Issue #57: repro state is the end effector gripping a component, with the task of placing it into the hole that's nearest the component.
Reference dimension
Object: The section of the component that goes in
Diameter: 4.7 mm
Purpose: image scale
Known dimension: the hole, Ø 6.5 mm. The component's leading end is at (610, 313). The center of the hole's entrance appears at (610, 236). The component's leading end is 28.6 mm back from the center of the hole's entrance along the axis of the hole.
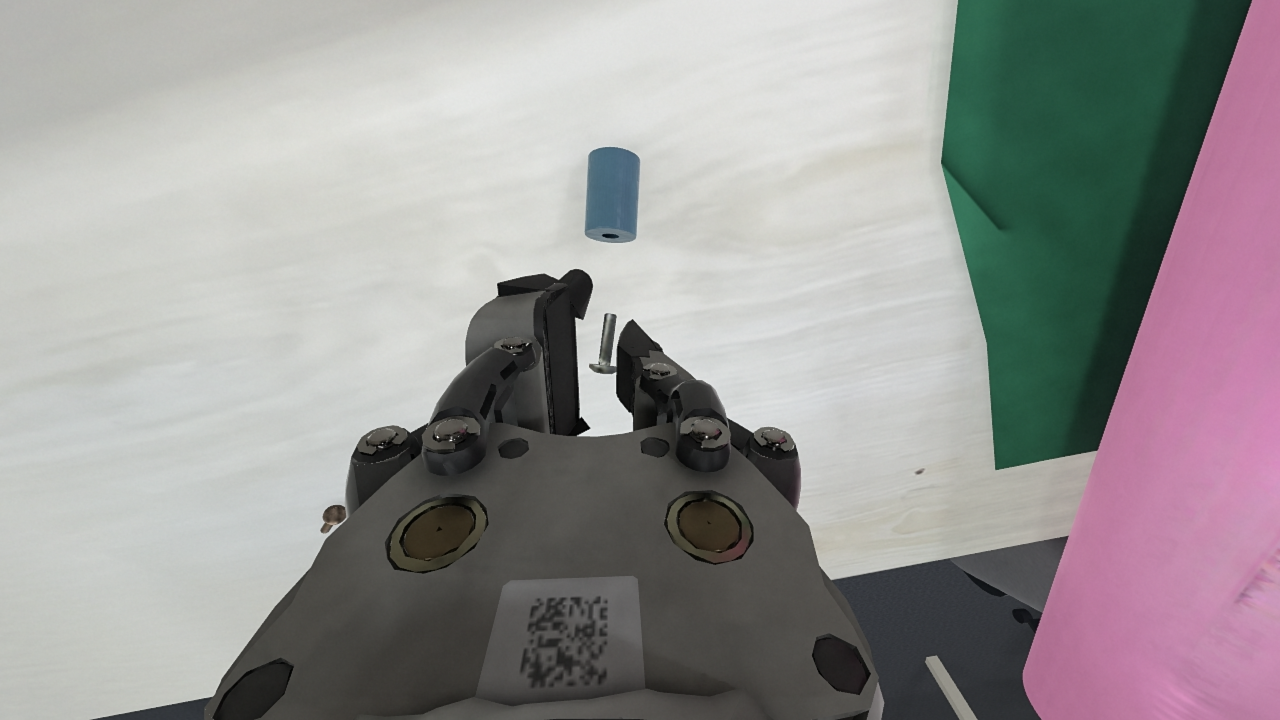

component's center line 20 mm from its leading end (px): (604, 365)
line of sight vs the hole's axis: 74°
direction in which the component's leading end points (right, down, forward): [0.13, -0.99, -0.02]
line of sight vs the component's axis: 85°
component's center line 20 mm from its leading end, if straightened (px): (608, 366)
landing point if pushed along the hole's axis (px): (614, 238)
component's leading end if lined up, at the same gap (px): (606, 313)
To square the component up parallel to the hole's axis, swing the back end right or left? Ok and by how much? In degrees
right, 4°
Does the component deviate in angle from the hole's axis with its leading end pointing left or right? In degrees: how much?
right, 4°
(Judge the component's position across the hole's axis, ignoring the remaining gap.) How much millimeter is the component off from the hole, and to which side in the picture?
2 mm to the right
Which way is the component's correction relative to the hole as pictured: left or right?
Left
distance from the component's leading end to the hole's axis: 3 mm
